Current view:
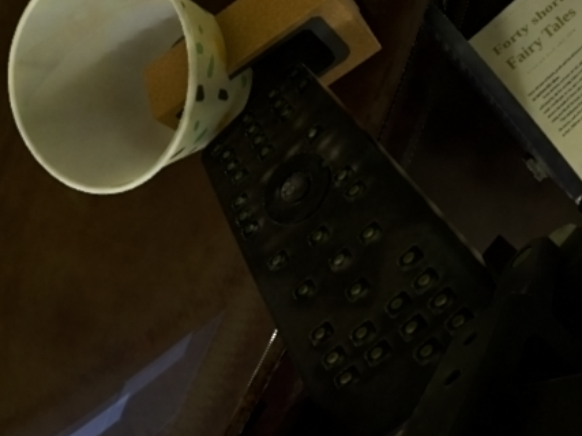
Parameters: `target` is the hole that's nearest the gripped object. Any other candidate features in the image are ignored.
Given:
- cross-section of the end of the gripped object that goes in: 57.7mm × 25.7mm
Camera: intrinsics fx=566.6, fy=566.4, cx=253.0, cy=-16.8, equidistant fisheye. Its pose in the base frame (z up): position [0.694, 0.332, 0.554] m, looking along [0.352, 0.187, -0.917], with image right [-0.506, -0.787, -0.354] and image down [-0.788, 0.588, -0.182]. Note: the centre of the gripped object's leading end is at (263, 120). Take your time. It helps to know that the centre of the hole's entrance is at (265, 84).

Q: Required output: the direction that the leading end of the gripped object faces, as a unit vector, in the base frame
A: [0.73, 0.23, -0.64]
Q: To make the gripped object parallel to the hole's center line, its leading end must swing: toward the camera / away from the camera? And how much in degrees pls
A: toward, 18.3°
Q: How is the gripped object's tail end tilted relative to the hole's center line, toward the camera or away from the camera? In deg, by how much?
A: toward, 18.3°
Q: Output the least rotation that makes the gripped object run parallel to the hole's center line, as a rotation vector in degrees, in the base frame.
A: [-6, -14, -12]
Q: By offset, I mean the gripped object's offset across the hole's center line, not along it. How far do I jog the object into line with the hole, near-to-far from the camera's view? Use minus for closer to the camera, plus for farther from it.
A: -3.4 mm
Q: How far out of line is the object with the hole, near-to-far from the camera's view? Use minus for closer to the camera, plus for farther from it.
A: +3.4 mm
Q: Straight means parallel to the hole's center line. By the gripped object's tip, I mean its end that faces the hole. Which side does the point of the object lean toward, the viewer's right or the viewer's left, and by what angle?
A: The viewer's left, 7.1°
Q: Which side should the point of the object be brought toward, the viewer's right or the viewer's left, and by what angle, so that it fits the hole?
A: The viewer's right, 7.1°
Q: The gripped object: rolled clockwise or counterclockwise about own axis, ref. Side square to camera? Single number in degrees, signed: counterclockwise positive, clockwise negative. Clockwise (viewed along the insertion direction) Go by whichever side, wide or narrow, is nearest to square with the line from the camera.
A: 14.9
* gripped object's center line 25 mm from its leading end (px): (285, 153)
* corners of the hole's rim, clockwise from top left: (188, 109), (307, 26), (339, 58), (228, 133)
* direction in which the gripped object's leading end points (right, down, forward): [-0.32, -0.32, 0.89]
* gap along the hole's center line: 14.4 mm
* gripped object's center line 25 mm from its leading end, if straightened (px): (282, 168)
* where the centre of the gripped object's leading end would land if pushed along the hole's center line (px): (253, 94)
